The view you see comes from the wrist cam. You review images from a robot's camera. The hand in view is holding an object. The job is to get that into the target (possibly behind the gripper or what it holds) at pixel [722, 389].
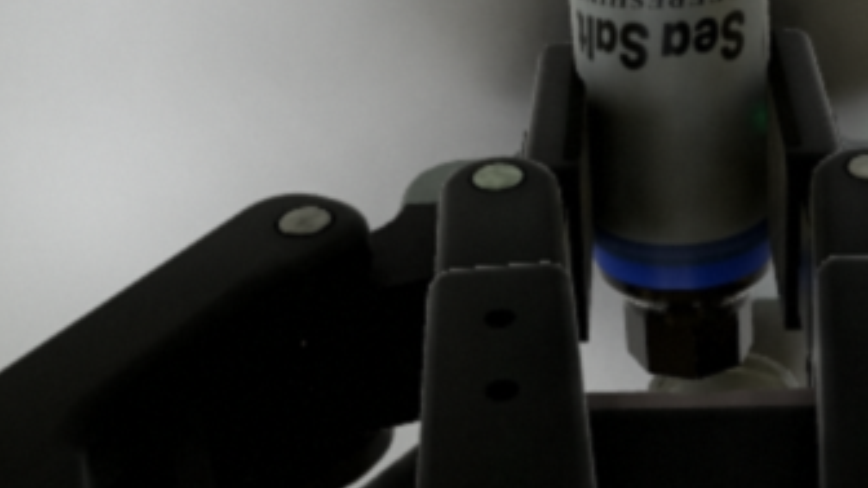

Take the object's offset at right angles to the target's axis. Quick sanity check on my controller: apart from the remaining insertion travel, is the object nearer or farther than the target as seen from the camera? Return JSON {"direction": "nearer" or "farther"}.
{"direction": "nearer"}
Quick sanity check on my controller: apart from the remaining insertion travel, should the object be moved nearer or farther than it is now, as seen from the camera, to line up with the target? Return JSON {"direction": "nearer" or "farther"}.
{"direction": "farther"}
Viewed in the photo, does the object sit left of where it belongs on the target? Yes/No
Yes
